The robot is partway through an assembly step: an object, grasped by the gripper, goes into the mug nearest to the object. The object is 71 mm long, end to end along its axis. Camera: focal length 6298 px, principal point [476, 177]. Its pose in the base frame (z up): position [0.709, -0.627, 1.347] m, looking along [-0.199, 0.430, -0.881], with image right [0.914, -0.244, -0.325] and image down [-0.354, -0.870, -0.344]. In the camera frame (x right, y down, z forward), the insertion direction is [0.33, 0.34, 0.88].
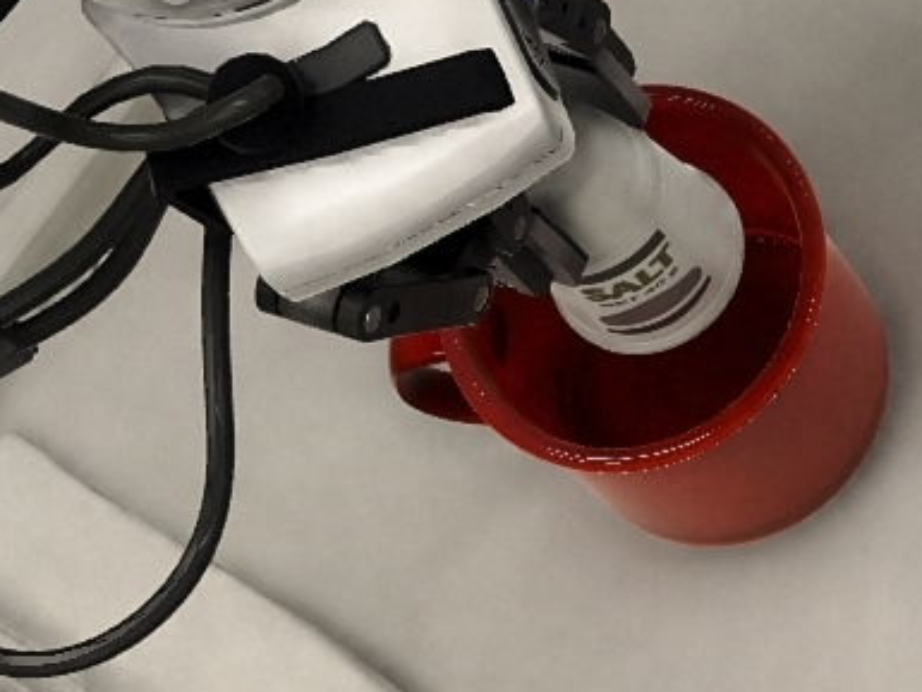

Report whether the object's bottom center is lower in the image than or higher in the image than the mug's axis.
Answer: higher
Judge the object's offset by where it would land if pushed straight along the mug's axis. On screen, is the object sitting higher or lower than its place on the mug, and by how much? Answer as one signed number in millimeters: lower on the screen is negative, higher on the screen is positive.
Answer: +2 mm
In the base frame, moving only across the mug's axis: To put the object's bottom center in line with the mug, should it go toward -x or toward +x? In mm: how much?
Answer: -x, 6 mm
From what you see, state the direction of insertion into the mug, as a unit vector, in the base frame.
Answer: [0.00, 0.00, -1.00]
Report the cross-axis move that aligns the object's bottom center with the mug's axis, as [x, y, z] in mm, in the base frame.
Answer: [-5.7, -0.5, 0.0]
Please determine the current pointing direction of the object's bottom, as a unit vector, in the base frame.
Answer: [0.01, 0.00, -1.00]
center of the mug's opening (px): [627, 272]
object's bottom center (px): [647, 258]
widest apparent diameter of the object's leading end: 204 px
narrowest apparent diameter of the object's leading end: 181 px
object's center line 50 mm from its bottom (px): [575, 182]
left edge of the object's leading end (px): [551, 270]
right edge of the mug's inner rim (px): [805, 251]
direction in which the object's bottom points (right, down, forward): [0.34, 0.34, 0.88]
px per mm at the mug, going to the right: 4.3
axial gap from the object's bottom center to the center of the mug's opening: 2 mm
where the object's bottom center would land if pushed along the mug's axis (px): [650, 261]
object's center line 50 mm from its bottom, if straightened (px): [578, 181]
